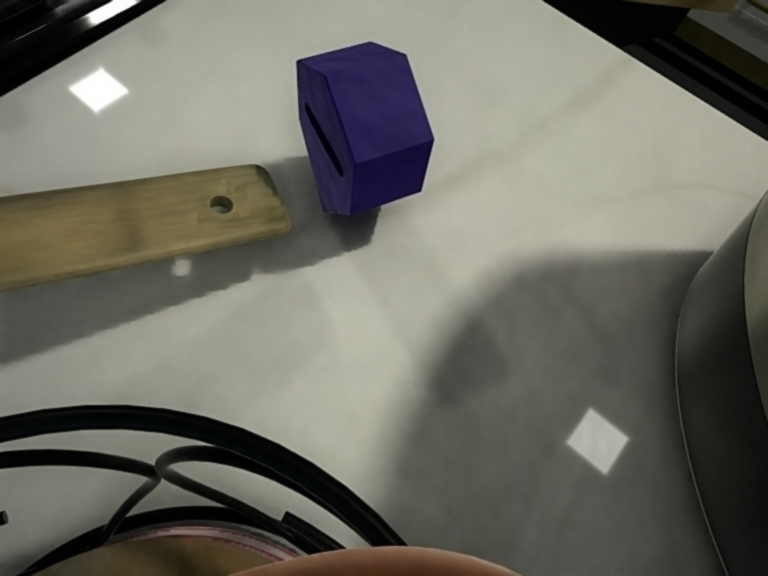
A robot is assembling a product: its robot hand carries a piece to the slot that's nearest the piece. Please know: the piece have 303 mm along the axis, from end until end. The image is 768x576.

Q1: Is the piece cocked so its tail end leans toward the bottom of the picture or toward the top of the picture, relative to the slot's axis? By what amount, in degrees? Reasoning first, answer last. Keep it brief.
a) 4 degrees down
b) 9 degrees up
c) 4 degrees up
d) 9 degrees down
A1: Leading end at (277, 197)
50 mm back along its center line: (92, 226)
If it were straight, that would be at (102, 253)
The difference has a component of 29.0 px toward the top of the picture
At about 3.94 px/mm, that's 29.0 / 3.94 = 7.4 mm
Its tail end leans asin(7.4 / 50) = 9° that way, so its leading end points toward the bottom of the picture
Answer: b
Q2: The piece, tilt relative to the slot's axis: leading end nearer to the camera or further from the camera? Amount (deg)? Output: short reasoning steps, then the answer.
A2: If it were straight, the piece would be seen about 81° from end-on
It's seen about 68° from end-on
Its tail end leans 81 - 68 = 13° nearer to the camera, so its leading end points further from the camera
Answer: Further, 13 degrees
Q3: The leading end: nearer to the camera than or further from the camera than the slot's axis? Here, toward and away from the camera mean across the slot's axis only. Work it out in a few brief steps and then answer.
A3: Leading end at (277, 197), slot at (323, 139)
Gap along the axis ≈ 16.4 mm
Pushed straight in, it lands at (328, 180)
Its miss has a component of 7.9 px further from the camera
Scale that way ≈ 0.88 px/mm
Offset = 7.9 / 0.88 = 9.0 mm
Answer: Further
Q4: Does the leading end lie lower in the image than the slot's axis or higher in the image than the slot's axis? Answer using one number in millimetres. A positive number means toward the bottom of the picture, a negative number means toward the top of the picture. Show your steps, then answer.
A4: Leading end at (277, 197), slot at (323, 139)
Gap along the axis ≈ 16.4 mm
Pushed straight in, it lands at (328, 180)
Its miss has a component of 41.2 px toward the bottom of the picture
Scale that way ≈ 3.5 px/mm
Offset = 41.2 / 3.5 = 11.8 mm
Answer: +11.8
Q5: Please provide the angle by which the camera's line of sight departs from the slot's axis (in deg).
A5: 75 degrees
